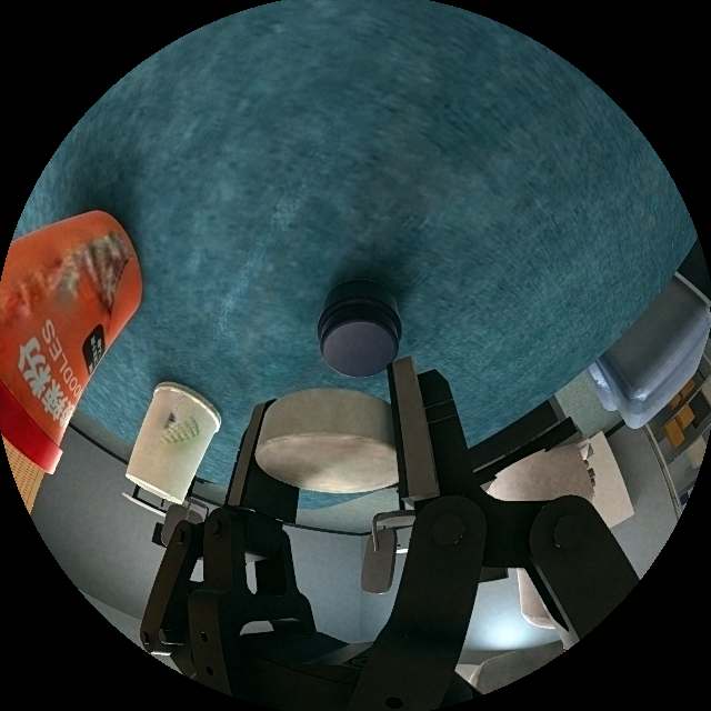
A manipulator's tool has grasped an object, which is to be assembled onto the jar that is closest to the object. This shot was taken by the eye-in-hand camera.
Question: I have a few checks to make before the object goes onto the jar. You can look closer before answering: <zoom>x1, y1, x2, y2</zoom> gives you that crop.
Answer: <zoom>110, 220, 420, 530</zoom>
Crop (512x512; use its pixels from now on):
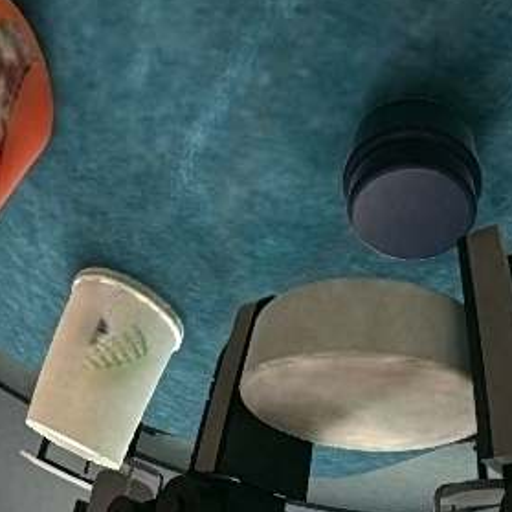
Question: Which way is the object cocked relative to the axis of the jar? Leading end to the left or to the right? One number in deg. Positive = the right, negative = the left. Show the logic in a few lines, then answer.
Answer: Leading end at [371, 350]
10 mm back along its center line: [368, 403]
If it were straight, that would be at [367, 403]
The difference has a component of 0.6 px to the right
At about 6.36 px/mm, that's 0.6 / 6.36 = 0.1 mm
Its rear end leans asin(0.1 / 10) = 1° that way, so its leading end points to the left
=> -1
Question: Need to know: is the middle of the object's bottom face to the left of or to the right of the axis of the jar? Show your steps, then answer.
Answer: Leading end at [371, 350], jar at [412, 218]
Gap along the axis ≈ 44.7 mm
Pushed straight on, it lands at [384, 189]
Its miss has a component of 28.5 px to the left
Scale that way ≈ 3.96 px/mm
Offset = 28.5 / 3.96 = 7.2 mm
=> Left
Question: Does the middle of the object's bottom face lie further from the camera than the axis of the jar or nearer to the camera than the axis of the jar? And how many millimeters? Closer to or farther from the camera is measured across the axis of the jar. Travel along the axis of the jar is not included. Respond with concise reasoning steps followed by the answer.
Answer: Leading end at [371, 350], jar at [412, 218]
Gap along the axis ≈ 44.7 mm
Pushed straight on, it lands at [384, 189]
Its miss has a component of 27.8 px nearer to the camera
Scale that way ≈ 3.06 px/mm
Offset = 27.8 / 3.06 = 9.1 mm
=> Nearer, 9.1 mm
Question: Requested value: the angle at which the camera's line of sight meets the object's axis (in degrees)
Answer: 60°
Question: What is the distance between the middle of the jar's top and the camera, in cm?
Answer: 10.7 cm
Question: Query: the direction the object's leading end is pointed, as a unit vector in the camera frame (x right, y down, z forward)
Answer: [0.01, -0.68, 0.74]
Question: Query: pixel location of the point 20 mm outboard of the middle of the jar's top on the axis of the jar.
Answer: [411, 277]
